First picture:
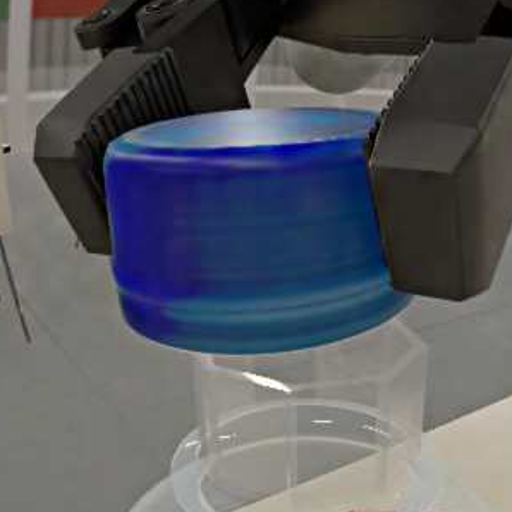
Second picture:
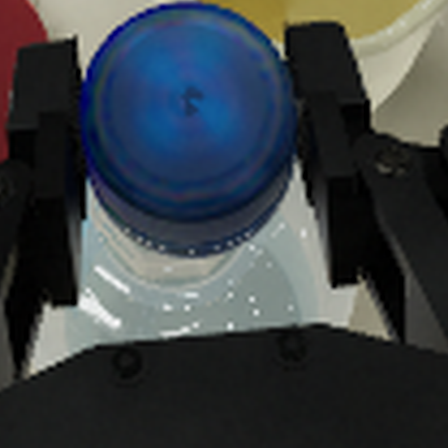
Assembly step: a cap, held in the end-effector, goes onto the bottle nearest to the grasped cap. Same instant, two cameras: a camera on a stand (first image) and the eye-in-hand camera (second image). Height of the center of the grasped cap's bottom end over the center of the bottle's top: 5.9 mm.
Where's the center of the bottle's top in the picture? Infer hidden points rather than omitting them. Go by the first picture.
[307, 339]

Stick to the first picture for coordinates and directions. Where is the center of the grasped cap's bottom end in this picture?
[268, 287]

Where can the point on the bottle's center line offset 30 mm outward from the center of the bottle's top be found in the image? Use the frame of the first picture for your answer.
[318, 53]

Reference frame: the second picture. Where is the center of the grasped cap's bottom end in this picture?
[189, 145]

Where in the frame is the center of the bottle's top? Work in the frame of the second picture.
[168, 172]

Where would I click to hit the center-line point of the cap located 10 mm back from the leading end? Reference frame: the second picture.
[188, 119]

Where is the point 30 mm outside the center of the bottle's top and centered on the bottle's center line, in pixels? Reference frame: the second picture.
[159, 118]

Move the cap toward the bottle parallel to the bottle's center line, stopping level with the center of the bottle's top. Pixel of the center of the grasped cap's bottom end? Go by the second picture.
[190, 154]

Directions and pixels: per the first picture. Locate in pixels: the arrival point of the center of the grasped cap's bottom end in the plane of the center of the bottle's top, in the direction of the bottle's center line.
[269, 340]

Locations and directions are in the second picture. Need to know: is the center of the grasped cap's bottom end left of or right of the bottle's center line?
Right

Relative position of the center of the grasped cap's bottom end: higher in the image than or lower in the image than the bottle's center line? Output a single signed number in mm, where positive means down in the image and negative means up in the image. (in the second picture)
-2.5

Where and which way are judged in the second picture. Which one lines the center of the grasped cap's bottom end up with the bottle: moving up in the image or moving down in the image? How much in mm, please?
2.5 mm down

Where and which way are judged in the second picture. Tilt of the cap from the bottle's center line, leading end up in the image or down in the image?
Down
